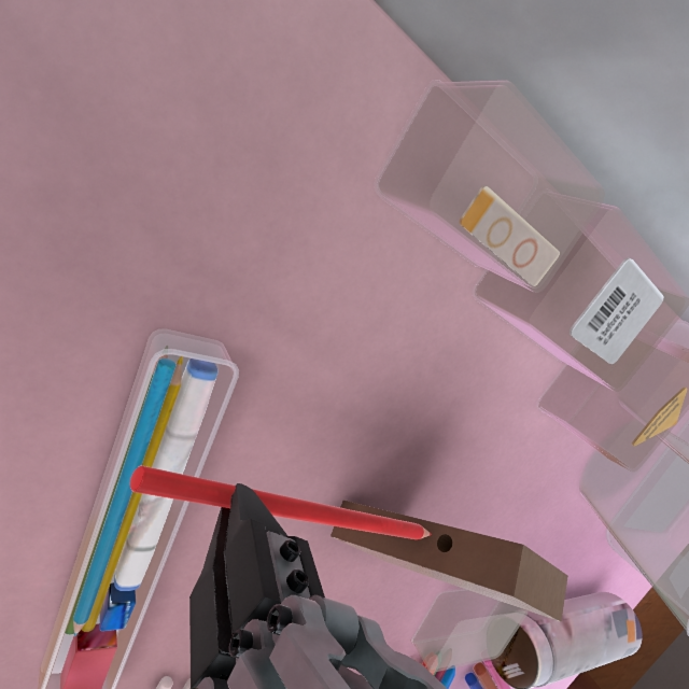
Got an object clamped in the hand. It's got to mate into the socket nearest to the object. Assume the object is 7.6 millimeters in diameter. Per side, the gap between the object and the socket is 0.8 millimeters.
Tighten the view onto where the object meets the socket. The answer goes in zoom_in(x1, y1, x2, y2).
zoom_in(370, 470, 480, 580)
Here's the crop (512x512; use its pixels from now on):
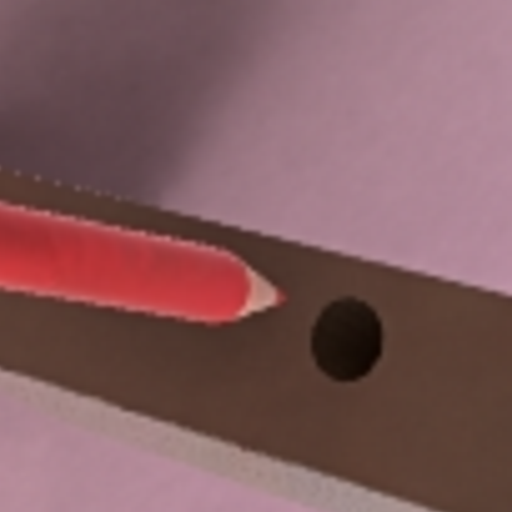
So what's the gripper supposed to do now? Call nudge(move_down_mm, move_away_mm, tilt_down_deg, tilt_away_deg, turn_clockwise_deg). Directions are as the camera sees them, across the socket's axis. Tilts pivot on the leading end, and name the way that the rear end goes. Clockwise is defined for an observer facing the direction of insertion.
nudge(0.4, -5.3, -9, 5, 0)
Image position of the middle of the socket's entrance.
(347, 339)
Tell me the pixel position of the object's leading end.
(282, 298)
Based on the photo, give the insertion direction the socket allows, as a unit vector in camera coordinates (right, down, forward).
[0.62, 0.52, 0.59]
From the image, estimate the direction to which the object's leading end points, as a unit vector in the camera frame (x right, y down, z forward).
[0.63, 0.36, 0.69]
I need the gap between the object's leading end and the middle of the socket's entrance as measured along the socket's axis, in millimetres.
7
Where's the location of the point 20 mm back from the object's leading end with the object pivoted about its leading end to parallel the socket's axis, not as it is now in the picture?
(186, 243)
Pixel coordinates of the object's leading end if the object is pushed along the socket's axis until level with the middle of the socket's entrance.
(312, 315)
